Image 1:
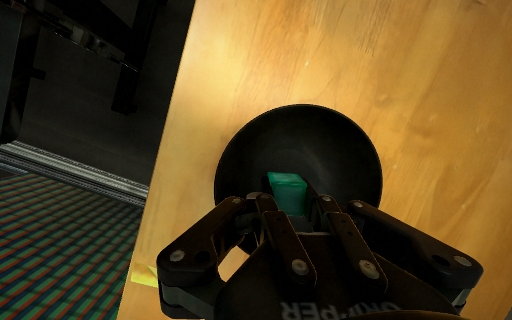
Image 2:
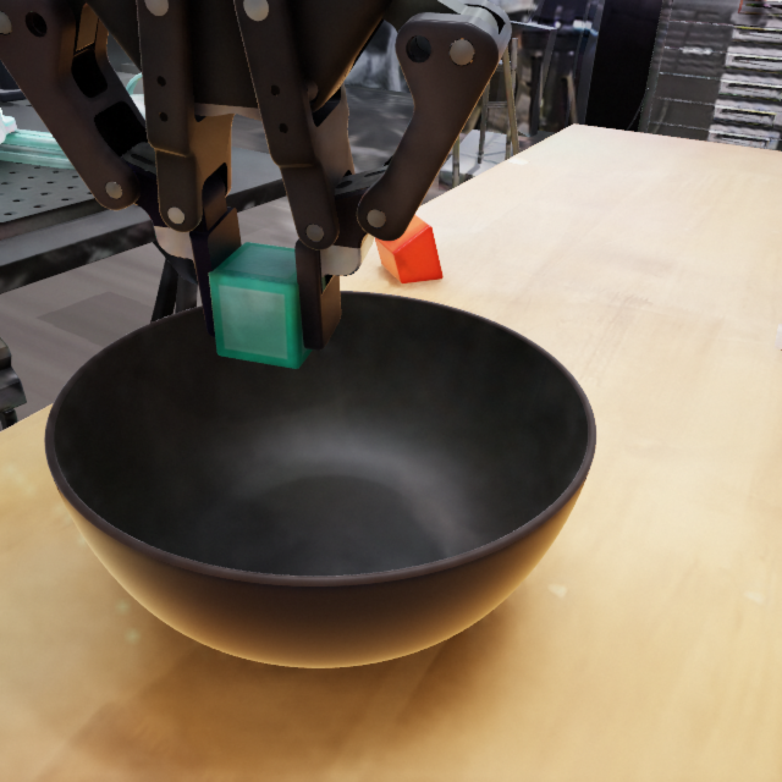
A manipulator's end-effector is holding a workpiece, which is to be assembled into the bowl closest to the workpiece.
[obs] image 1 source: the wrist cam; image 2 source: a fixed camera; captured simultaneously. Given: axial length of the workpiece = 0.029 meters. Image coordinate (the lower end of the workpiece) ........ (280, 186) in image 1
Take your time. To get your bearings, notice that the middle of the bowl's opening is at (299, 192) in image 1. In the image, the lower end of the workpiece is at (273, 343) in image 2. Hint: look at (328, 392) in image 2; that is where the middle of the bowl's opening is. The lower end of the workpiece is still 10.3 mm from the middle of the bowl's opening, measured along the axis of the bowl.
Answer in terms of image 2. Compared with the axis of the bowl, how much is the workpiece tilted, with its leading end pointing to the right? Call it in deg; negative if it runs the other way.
1
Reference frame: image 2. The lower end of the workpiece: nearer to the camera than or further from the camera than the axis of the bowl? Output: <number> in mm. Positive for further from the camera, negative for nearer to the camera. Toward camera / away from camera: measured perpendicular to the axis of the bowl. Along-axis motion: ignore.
15
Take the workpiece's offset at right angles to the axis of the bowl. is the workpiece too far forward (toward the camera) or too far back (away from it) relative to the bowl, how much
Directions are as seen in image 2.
too far back, 15 mm
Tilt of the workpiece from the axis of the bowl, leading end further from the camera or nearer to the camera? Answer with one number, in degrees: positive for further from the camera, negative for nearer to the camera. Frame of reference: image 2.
2
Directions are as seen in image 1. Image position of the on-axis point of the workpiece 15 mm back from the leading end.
(284, 192)
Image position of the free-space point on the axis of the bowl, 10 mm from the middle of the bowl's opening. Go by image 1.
(302, 195)
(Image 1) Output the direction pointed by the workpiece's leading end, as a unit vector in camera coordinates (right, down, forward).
[-0.05, -0.20, 0.98]
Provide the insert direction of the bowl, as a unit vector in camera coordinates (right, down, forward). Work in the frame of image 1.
[-0.05, -0.16, 0.99]
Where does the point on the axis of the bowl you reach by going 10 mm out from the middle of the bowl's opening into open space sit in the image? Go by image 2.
(328, 365)
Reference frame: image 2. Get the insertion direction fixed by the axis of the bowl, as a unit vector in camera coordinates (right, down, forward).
[-0.04, 0.86, 0.50]
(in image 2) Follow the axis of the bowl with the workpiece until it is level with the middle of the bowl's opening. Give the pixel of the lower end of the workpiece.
(274, 371)
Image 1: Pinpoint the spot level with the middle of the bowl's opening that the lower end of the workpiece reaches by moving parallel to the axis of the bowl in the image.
(279, 183)
